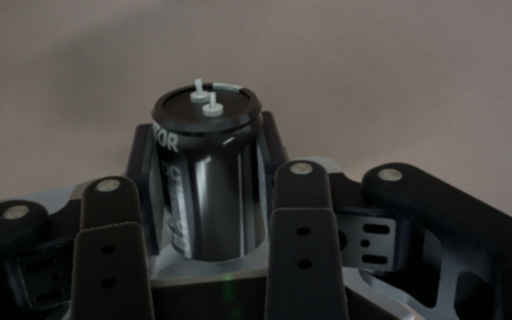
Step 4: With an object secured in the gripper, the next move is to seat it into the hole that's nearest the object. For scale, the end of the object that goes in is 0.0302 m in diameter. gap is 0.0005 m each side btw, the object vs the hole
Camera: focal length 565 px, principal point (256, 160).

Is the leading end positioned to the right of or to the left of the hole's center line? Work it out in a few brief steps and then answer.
Leading end at (218, 233), hole at (203, 269)
Gap along the axis ≈ 15.1 mm
Pushed straight in, it lands at (209, 269)
Its miss has a component of 5.5 px to the right
Scale that way ≈ 3.11 px/mm
Offset = 5.5 / 3.11 = 1.8 mm
So: Right
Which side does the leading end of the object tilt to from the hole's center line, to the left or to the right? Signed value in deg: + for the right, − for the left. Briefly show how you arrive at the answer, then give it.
Leading end at (218, 233)
30 mm back along its center line: (210, 147)
If it were straight, that would be at (238, 150)
The difference has a component of 27.5 px to the left
At about 3.54 px/mm, that's 27.5 / 3.54 = 7.8 mm
Its back end leans asin(7.8 / 30) = 15° that way, so its leading end points to the right
So: +15
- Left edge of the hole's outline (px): (156, 258)
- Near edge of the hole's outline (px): (195, 303)
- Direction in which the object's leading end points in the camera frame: [0.04, 0.87, 0.49]
